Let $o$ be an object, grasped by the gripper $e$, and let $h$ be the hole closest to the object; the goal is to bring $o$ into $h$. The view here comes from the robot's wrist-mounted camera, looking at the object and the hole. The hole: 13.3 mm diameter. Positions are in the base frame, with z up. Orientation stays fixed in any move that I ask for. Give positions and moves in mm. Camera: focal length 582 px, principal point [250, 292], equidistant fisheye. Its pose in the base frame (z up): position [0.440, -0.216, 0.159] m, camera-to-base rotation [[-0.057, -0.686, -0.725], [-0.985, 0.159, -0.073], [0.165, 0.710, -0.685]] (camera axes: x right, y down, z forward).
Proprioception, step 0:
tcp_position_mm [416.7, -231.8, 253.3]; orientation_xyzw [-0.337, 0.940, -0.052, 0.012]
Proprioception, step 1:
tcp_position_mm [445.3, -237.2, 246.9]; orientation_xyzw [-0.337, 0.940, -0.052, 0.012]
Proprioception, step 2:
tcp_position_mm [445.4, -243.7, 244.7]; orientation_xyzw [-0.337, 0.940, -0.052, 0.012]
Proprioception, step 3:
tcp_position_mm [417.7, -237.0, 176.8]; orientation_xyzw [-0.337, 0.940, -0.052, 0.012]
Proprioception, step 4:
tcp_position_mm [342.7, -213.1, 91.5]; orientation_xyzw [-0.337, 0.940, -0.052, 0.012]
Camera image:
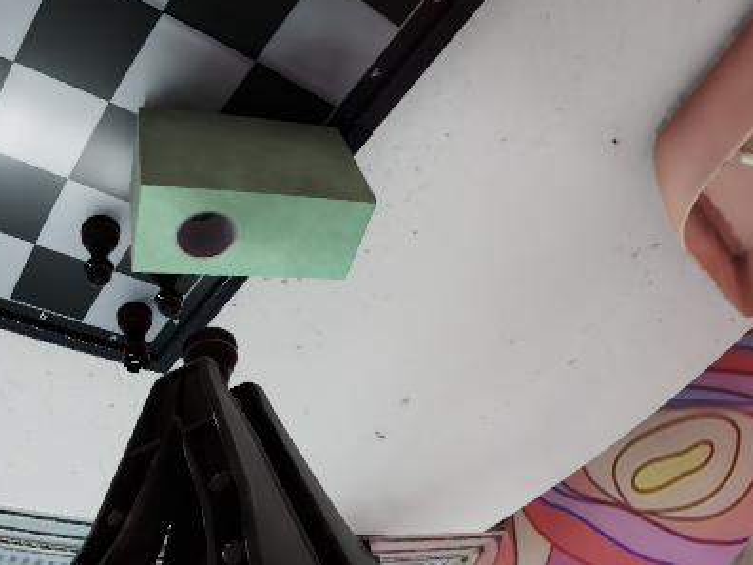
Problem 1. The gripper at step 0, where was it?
[416.7, -231.8, 253.3]

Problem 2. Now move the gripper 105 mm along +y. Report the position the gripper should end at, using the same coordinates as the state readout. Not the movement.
[342.7, -108.1, 91.5]
